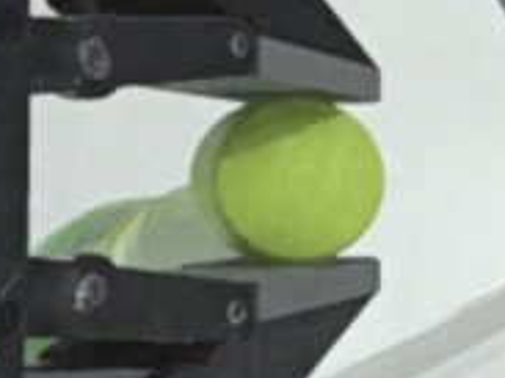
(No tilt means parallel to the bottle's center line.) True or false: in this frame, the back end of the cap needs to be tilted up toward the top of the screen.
True
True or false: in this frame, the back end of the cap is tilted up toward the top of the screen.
False
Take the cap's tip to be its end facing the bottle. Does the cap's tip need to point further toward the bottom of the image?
Yes
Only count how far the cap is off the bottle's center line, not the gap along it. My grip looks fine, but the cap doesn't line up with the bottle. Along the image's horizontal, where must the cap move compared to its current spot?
To the left of it.
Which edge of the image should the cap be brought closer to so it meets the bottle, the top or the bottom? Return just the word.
bottom
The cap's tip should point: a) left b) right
b
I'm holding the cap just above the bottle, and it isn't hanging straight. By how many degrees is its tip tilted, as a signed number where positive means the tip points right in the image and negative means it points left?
-11°
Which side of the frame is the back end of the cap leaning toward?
Right
